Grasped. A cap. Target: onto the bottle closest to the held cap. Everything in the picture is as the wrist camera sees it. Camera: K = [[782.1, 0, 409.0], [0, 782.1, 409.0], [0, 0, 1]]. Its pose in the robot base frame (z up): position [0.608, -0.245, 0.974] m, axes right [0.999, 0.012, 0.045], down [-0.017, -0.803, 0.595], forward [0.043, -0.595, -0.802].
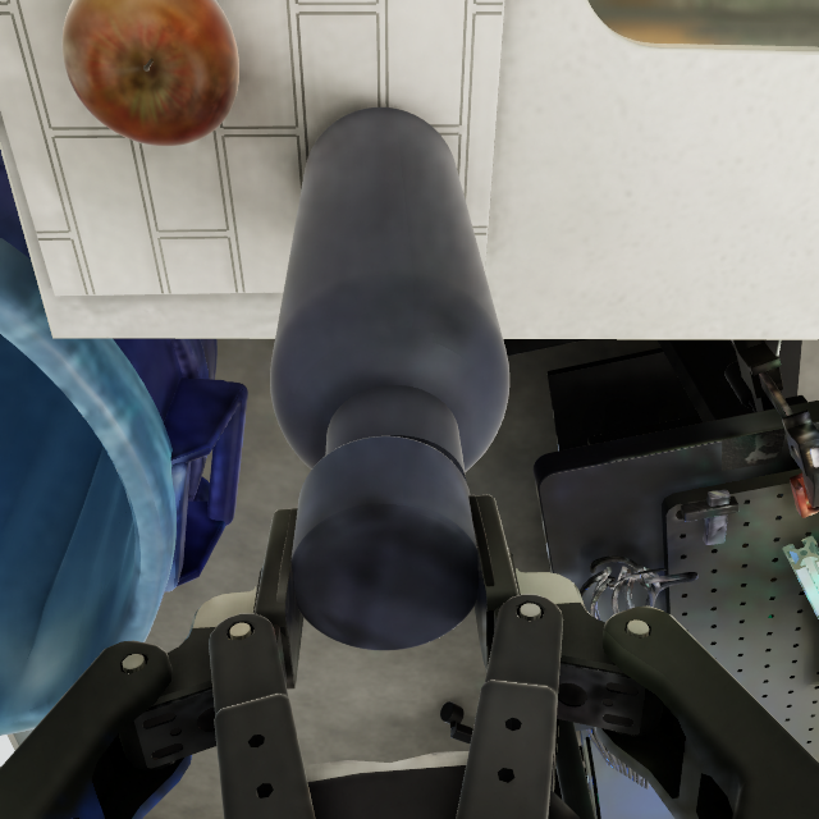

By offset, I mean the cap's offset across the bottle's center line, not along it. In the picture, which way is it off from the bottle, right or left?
left
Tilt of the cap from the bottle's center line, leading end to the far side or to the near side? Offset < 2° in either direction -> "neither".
far side
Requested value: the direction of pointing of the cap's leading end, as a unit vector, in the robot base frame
[0.01, -0.11, -0.99]
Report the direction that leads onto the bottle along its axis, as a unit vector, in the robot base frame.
[0.00, 0.00, -1.00]
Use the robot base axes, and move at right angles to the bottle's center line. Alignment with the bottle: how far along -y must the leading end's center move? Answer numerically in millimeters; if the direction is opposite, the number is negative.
0.8
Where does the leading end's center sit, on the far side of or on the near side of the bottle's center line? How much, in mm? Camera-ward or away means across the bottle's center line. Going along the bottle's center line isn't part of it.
0.9 mm to the near side
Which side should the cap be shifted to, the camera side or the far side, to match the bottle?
The far side, 0.9 mm.
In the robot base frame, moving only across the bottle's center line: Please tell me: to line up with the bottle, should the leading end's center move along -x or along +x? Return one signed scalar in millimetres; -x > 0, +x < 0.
-2.8
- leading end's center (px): (385, 506)
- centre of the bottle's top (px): (395, 491)
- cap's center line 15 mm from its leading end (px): (385, 546)
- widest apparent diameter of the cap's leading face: 172 px
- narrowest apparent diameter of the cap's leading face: 137 px
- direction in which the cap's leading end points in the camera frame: [-0.04, -0.50, 0.86]
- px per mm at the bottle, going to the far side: 2.9
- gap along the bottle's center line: 6.2 mm
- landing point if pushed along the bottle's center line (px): (384, 489)
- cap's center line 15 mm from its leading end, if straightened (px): (386, 551)
